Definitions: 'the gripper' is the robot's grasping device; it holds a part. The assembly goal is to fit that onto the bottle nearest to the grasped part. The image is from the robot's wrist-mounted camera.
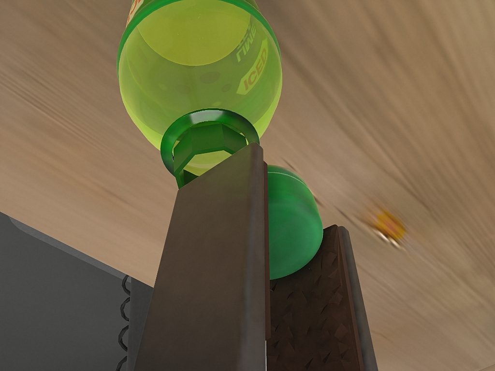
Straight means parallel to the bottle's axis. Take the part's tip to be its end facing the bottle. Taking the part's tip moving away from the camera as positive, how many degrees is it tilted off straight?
7.1°

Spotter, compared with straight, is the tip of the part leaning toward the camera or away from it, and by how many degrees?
Away from the camera, 7.1°

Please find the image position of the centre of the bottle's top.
(214, 178)

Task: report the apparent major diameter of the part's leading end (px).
103

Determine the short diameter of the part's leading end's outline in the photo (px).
79

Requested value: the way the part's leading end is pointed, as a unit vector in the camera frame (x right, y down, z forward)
[-0.12, -0.58, 0.80]

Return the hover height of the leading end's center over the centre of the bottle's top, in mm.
14.6

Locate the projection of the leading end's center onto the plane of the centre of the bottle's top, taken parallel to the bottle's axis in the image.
(253, 173)

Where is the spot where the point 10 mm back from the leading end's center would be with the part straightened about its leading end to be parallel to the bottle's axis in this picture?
(266, 233)

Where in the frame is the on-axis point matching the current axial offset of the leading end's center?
(219, 212)
